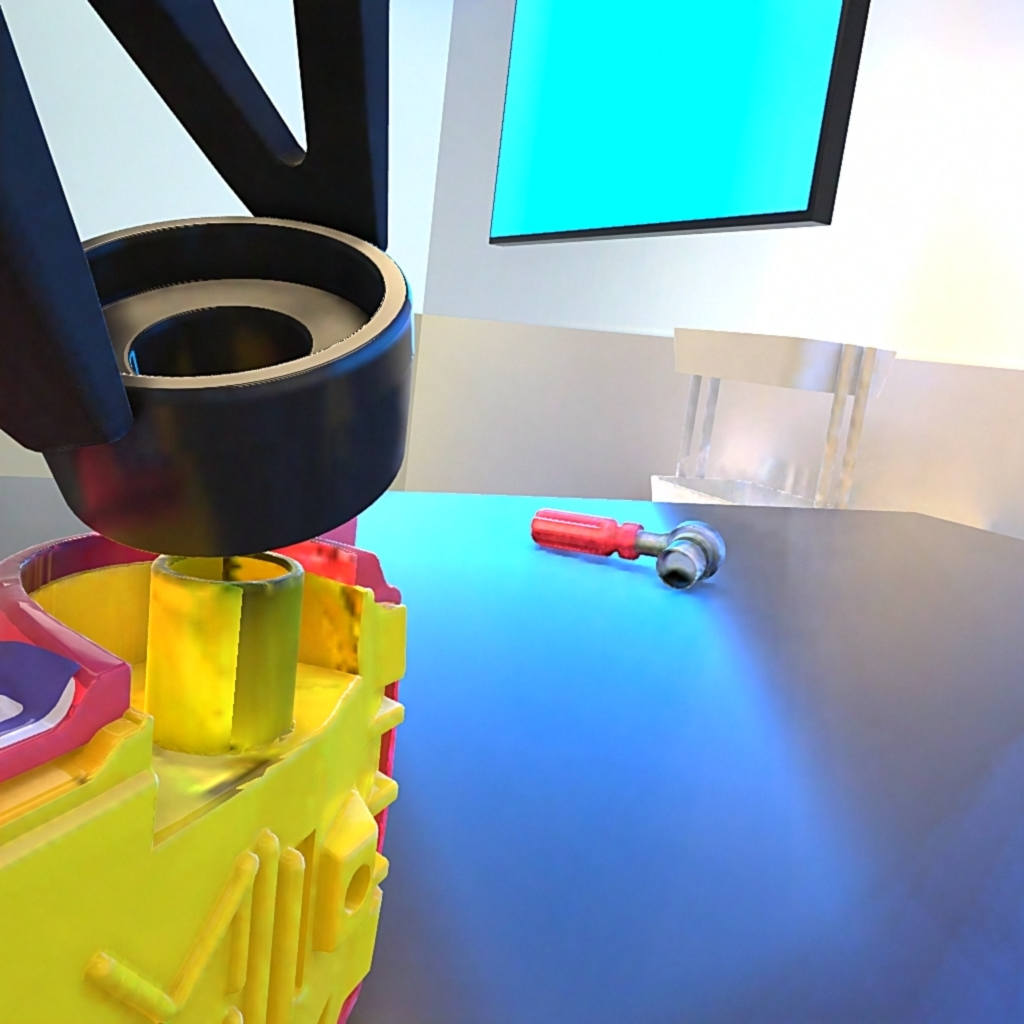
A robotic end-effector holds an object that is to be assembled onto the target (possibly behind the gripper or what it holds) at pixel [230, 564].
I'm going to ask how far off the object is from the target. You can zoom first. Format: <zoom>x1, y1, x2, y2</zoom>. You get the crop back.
<zoom>0, 140, 540, 680</zoom>
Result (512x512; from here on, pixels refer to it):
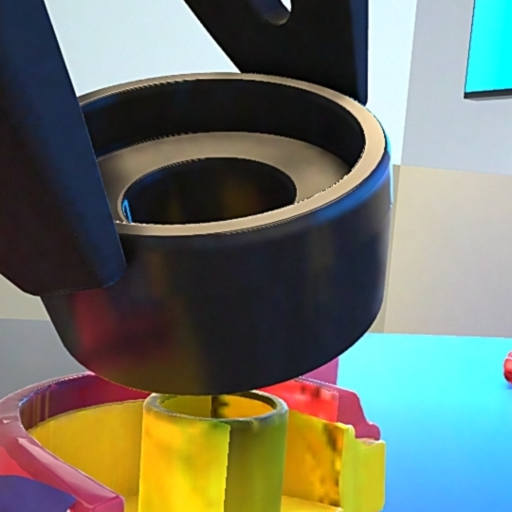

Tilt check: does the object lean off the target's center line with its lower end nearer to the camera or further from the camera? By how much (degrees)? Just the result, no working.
further, 26°

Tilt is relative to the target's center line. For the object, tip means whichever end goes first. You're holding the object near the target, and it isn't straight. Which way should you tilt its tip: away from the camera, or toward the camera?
toward

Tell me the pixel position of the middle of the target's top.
(218, 402)

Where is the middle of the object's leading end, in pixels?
(226, 293)

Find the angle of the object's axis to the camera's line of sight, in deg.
56°

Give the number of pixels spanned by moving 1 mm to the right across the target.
7.2

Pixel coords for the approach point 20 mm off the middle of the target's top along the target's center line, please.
(227, 264)

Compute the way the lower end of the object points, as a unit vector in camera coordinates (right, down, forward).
[-0.05, 0.78, 0.62]

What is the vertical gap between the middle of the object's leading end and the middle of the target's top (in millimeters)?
16.0 mm

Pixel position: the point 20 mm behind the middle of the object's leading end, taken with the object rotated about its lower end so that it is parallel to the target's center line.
(235, 148)

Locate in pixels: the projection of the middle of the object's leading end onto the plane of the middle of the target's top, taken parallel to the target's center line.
(219, 403)
